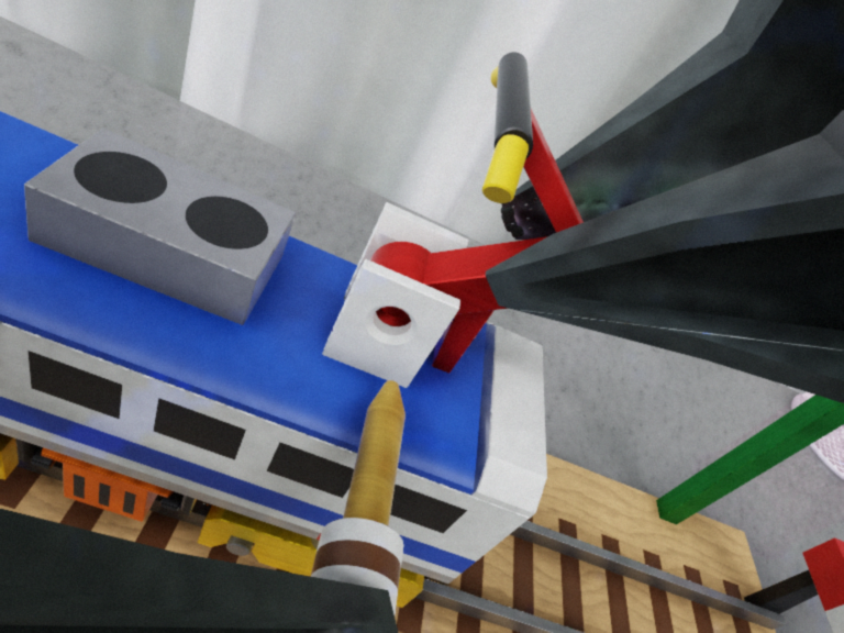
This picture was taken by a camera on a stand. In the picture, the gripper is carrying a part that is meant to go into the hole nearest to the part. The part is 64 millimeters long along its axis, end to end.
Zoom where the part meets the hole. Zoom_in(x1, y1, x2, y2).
zoom_in(250, 270, 530, 550)
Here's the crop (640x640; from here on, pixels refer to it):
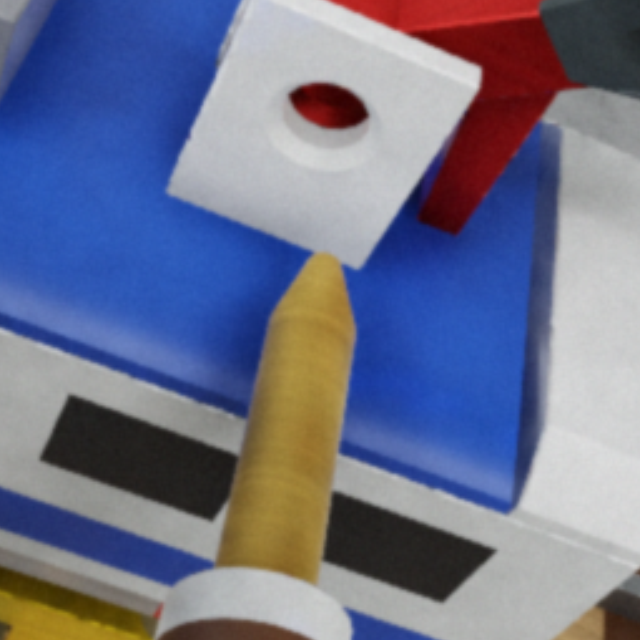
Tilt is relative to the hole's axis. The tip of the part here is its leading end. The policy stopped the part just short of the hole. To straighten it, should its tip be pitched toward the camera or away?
Its tip should be pitched toward the camera.
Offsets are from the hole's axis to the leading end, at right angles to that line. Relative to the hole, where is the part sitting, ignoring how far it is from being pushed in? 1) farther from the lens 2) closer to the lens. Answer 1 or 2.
1
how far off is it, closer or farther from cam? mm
farther, 8.5 mm
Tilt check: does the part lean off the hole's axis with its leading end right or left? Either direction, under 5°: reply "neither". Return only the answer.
neither
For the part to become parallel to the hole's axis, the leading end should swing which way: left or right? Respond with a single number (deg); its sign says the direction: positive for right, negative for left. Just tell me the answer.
2.3
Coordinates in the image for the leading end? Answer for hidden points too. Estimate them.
(324, 264)
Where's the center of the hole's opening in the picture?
(323, 125)
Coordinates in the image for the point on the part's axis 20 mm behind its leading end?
(291, 440)
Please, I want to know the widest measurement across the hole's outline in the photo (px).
104
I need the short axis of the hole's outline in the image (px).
75
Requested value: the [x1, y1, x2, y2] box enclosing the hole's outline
[272, 85, 375, 162]
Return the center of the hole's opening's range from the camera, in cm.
12.2 cm
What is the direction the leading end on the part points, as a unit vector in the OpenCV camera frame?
[0.10, -0.63, 0.77]
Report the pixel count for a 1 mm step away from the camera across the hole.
7.5
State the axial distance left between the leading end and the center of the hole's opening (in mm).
9.5
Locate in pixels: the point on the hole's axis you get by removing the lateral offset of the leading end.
(304, 196)
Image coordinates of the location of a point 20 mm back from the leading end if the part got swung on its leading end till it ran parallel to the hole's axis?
(280, 445)
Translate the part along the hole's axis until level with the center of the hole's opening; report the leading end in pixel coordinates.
(341, 192)
